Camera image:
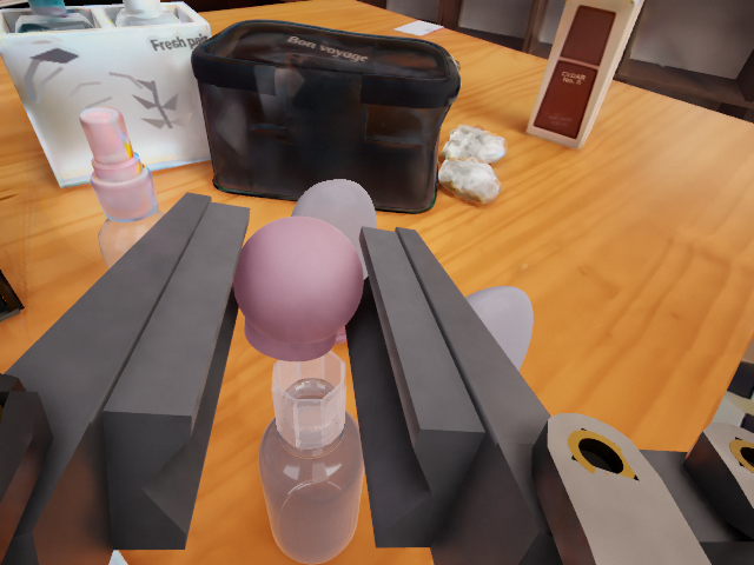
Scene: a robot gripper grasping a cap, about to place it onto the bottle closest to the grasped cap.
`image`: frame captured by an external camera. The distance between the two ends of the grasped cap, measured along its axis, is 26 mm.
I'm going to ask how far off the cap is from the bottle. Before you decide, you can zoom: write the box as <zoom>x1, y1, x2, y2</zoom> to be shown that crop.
<zoom>160, 230, 430, 500</zoom>
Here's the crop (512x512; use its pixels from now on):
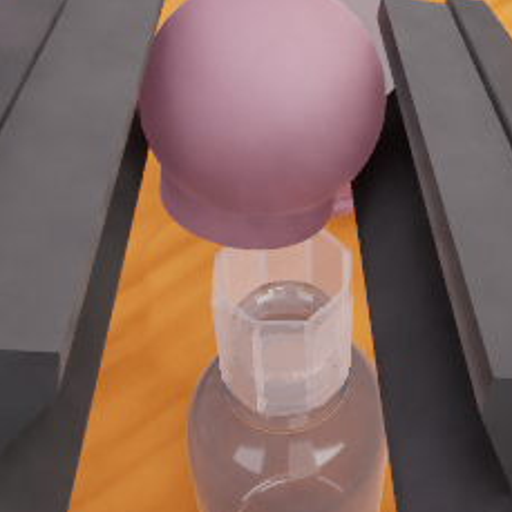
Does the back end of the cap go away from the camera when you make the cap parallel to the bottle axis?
No
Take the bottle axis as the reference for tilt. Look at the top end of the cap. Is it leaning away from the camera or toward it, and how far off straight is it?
Away from the camera, 11.2 degrees
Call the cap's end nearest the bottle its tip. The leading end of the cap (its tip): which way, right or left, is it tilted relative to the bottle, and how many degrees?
Left, 11.0°
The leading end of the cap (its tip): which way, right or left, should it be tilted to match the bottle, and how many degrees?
Right, 11.0°
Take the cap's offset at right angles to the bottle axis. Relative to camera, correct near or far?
Far
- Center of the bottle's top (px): [283, 269]
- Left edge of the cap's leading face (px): [158, 187]
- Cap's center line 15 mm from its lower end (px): [268, 80]
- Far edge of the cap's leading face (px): [243, 146]
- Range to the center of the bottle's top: 11.2 cm
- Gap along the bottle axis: 16 mm
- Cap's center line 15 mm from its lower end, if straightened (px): [240, 96]
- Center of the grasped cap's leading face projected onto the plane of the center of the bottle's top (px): [254, 280]
